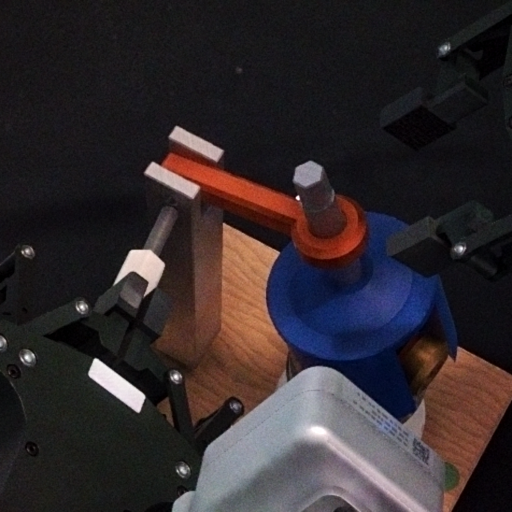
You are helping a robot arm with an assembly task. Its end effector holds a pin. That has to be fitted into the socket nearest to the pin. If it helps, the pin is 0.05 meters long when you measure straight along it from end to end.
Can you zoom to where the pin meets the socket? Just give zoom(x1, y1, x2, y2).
zoom(110, 180, 210, 280)
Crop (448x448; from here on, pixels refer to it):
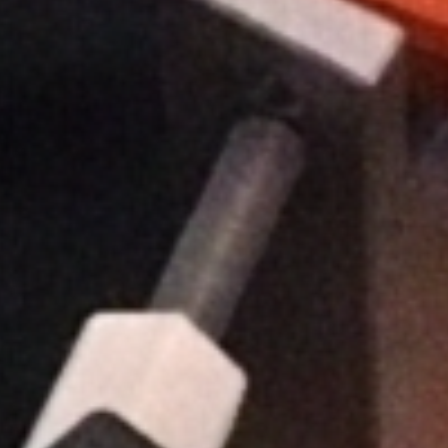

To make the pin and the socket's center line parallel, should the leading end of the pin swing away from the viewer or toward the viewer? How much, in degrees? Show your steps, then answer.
If it were straight, the pin would be seen about 69° from end-on
It's seen about 44° from end-on
Its rear end leans 69 - 44 = 25° toward the viewer, so its leading end points away from the viewer
Answer: toward, 25°

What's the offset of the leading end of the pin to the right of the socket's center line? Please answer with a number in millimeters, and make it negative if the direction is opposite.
3.0
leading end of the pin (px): (271, 139)
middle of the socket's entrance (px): (262, 84)
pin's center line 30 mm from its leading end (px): (153, 387)
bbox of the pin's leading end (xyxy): [234, 109, 307, 169]
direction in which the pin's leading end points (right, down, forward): [0.26, -0.65, 0.72]
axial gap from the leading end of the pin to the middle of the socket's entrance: 3.0 mm
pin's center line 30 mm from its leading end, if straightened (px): (69, 440)
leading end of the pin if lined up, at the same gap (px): (241, 114)
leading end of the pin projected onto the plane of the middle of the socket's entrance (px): (291, 109)
